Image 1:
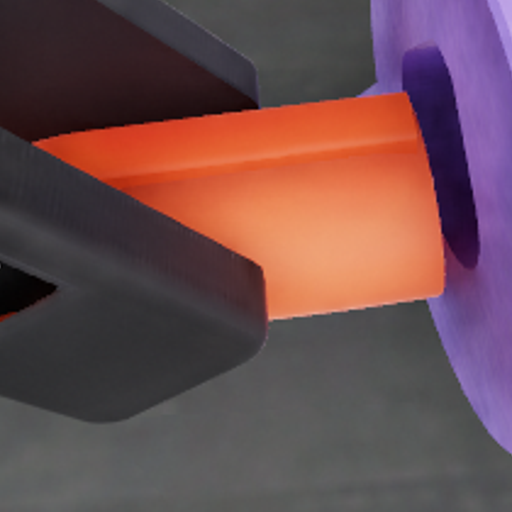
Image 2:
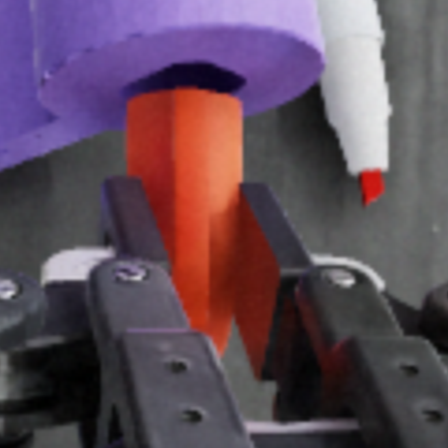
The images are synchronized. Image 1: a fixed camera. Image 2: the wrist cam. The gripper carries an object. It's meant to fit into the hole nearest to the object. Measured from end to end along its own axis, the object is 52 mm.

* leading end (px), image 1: (421, 182)
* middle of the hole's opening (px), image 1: (435, 145)
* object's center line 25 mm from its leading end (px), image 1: (183, 214)
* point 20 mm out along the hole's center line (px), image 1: (242, 184)
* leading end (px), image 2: (184, 101)
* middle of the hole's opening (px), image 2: (183, 86)
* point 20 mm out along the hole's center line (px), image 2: (194, 186)
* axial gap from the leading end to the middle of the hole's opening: 1.5 mm
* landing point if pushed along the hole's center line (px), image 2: (183, 94)
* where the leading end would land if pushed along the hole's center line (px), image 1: (435, 179)
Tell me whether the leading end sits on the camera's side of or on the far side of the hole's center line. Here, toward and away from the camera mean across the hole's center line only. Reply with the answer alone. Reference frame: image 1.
far side
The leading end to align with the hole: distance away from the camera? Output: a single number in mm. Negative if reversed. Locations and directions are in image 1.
-3.4
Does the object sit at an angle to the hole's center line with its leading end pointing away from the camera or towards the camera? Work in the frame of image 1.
towards
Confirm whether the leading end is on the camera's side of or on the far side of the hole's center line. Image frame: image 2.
far side
